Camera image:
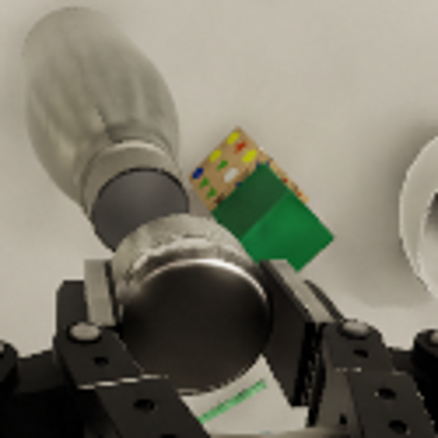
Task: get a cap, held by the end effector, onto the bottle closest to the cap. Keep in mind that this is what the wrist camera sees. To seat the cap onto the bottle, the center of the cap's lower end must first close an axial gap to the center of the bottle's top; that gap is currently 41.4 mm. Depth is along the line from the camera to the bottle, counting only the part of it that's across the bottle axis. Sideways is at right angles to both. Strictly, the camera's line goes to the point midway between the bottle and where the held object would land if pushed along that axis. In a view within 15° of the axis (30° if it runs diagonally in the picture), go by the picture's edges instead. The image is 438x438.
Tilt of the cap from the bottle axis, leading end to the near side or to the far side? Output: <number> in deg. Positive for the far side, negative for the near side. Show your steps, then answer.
If it were straight, the cap would be seen about 35° from end-on
It's seen about 26° from end-on
Its back end leans 35 - 26 = 9° to the near side, so its leading end points to the far side
Final answer: 9
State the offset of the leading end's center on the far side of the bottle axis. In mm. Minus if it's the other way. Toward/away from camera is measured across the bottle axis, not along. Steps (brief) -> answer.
Leading end at (177, 284), bottle at (141, 213)
Gap along the axis ≈ 41.4 mm
Pushed straight on, it lands at (147, 216)
Its miss has a component of 5.2 px to the far side
Scale that way ≈ 2.79 px/mm
Offset = 5.2 / 2.79 = 1.9 mm
Final answer: 1.9
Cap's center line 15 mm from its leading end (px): (187, 308)
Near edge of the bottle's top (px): (122, 170)
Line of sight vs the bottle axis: 28 degrees
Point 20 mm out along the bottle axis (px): (154, 243)
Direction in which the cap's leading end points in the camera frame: [-0.06, -0.37, 0.93]
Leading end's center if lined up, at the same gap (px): (170, 281)
